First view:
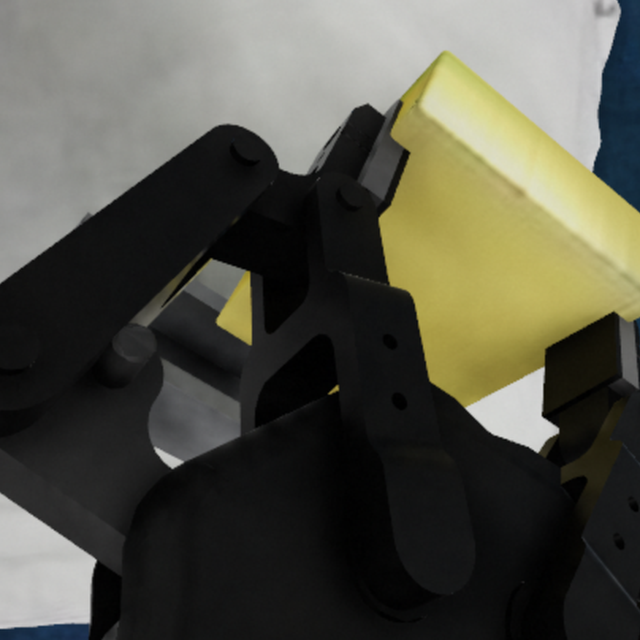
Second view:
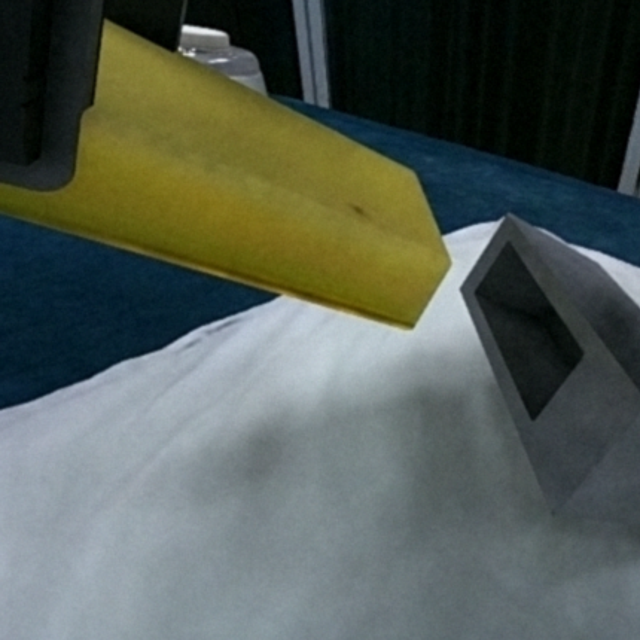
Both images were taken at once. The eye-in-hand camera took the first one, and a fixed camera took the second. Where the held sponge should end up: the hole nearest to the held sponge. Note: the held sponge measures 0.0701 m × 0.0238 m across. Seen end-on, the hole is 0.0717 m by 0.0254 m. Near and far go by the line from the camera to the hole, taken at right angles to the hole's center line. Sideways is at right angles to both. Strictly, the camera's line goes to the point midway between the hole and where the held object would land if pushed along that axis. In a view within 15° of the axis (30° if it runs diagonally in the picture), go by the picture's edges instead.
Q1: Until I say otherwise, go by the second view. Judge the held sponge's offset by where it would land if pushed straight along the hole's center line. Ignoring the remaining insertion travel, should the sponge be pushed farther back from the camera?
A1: No.
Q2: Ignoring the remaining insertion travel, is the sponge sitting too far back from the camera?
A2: Yes.
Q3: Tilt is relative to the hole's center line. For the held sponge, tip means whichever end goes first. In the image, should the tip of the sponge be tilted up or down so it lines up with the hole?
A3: down
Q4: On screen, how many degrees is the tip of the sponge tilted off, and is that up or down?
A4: 2°, up
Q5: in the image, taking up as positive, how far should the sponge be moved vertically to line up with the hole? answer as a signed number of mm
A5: -9.5 mm
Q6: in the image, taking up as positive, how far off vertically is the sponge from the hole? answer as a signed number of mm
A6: +9.5 mm
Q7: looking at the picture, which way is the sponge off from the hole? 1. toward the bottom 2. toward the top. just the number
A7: 2
